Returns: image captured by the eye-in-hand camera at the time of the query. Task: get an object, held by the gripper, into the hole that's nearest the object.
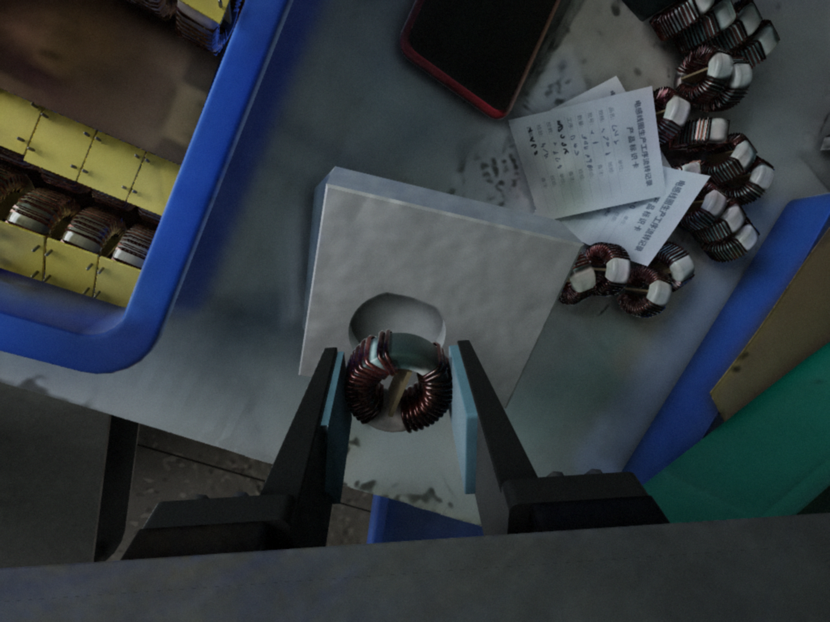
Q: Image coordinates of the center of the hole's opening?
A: (397, 334)
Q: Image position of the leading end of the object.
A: (398, 366)
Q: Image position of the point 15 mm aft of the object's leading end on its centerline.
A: (399, 394)
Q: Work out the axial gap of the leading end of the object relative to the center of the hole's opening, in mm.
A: 29.1 mm
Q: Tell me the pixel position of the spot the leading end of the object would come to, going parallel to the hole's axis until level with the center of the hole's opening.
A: (397, 323)
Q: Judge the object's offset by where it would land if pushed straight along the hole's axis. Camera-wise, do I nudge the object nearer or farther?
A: farther
